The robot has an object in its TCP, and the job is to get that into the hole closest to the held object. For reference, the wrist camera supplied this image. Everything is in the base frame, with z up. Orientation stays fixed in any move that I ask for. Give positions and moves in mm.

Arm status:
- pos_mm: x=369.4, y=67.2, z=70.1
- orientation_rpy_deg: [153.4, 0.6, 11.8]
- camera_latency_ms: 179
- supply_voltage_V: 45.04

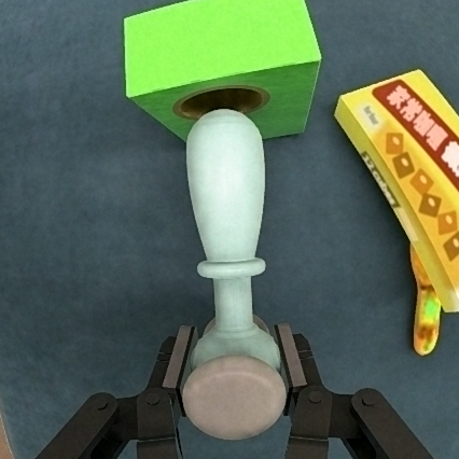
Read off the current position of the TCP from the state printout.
x=369.4, y=67.2, z=70.1
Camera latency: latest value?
179 ms
